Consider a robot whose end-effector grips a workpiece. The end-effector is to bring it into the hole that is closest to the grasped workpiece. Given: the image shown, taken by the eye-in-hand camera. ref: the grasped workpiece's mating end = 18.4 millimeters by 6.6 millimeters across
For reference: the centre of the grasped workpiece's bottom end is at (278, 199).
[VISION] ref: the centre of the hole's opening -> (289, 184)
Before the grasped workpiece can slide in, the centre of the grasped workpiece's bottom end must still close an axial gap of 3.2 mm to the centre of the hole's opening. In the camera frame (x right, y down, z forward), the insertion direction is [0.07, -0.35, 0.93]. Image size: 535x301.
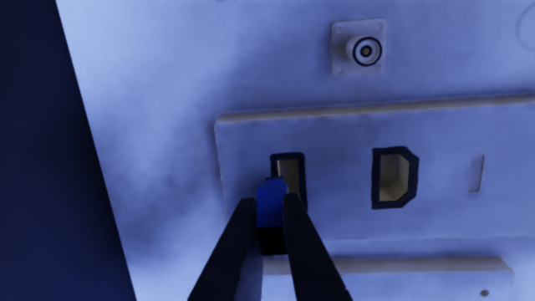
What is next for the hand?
Roll the workpiece 3 deg clockwise, as seen from its rear end. Shift the workpiece 3.6 mm right and 4.9 mm closer to the camera. Then push it straight in.

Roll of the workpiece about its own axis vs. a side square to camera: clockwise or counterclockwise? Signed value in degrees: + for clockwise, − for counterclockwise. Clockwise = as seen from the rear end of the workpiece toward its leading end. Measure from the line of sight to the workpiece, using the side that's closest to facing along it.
-12
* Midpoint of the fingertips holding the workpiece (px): (268, 204)
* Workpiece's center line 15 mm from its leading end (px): (275, 221)
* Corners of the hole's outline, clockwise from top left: (276, 160), (297, 158), (300, 207), (280, 208)
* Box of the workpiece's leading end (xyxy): [265, 175, 290, 222]
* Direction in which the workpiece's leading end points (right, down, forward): [0.07, -0.33, 0.94]
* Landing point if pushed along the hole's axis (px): (278, 195)
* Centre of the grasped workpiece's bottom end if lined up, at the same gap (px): (288, 188)
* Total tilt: 1 deg
